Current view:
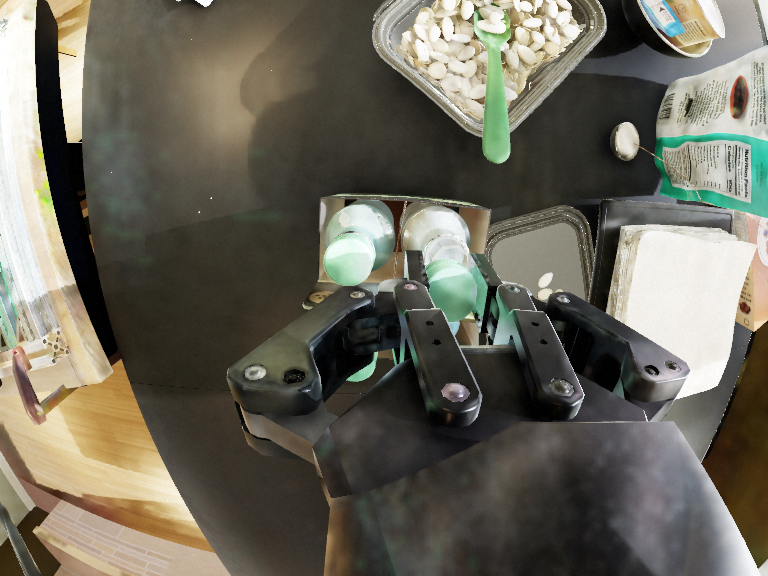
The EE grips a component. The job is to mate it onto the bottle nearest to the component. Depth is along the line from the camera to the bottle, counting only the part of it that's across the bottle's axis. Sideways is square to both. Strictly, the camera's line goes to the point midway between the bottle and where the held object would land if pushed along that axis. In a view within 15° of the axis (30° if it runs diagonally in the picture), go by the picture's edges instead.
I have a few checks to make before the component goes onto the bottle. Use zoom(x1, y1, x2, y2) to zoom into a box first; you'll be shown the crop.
zoom(380, 230, 500, 350)
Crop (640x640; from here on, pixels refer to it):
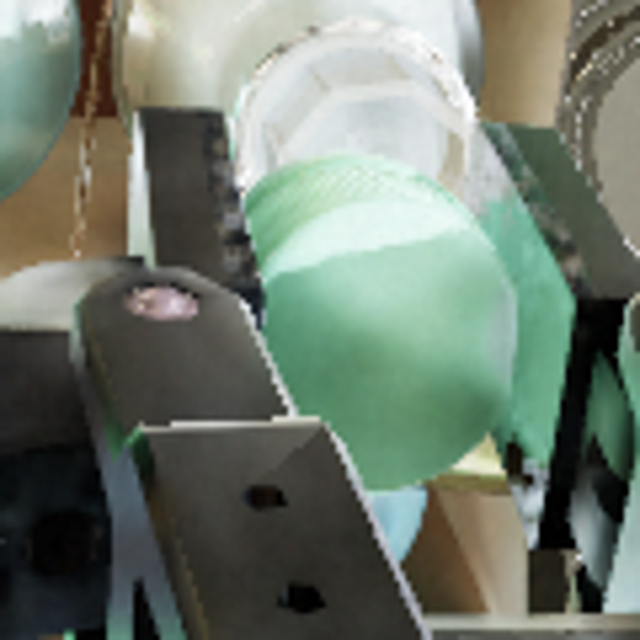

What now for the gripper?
Move the component 0.80 cm right and 0.18 cm towards the camera. Then push it straight on.
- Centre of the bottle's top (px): (381, 184)
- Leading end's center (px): (339, 289)
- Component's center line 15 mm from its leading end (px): (367, 338)
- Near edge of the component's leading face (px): (272, 169)
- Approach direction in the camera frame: [0.02, -0.30, 0.95]
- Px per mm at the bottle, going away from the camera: 10.0
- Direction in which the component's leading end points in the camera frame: [0.00, -0.28, 0.96]
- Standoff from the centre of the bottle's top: 1.62 cm
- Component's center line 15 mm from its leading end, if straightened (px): (363, 343)
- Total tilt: 2°
